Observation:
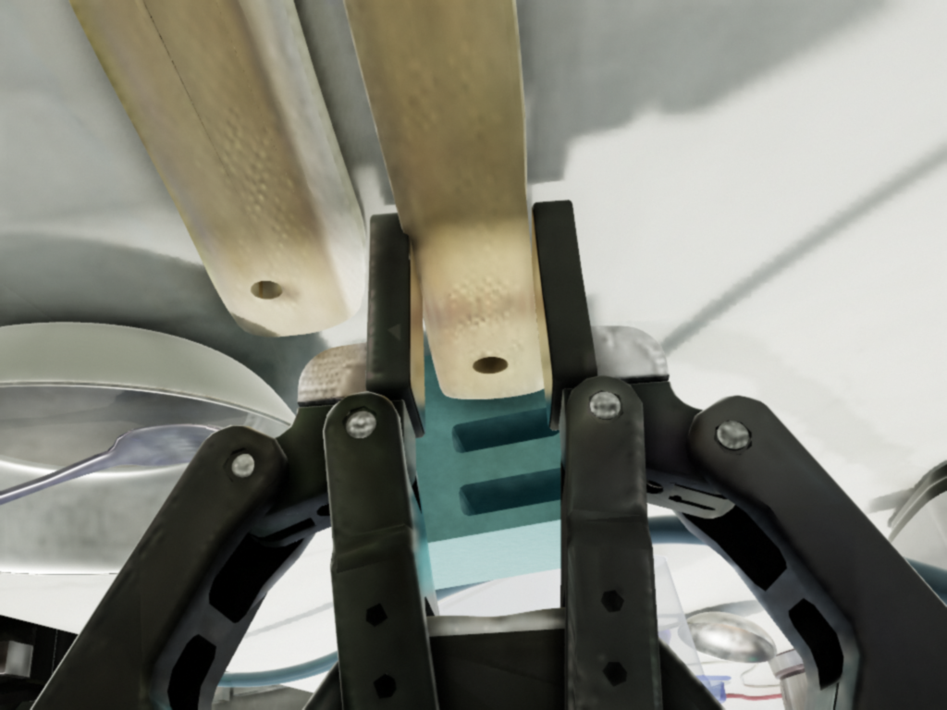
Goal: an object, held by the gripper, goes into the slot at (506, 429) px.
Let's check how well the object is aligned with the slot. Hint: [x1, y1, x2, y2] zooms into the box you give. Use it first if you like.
[220, 110, 660, 550]
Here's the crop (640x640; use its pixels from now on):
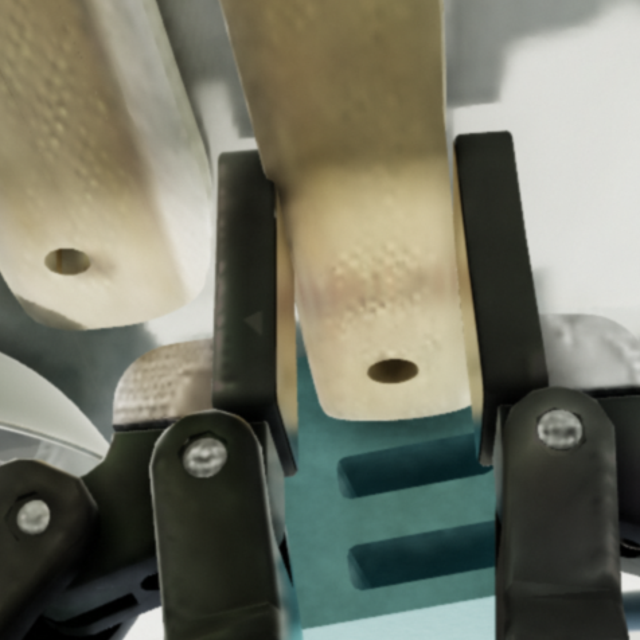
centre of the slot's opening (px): (415,464)
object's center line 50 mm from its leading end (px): (376,243)
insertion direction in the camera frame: [0.18, 0.46, 0.87]
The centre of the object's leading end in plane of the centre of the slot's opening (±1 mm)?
no
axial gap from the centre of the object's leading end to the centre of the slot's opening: 7.7 mm
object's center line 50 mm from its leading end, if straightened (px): (346,250)
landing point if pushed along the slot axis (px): (409,423)
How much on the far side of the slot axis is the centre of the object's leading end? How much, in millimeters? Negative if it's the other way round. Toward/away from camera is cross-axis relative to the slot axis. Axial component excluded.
8.0
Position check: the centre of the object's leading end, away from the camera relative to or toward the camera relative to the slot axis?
away
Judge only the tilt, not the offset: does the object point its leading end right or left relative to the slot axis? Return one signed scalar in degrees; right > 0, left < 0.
-5
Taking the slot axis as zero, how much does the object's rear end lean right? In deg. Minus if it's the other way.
5
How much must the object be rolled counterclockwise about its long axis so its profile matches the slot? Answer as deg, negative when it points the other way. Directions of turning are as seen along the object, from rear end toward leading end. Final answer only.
4
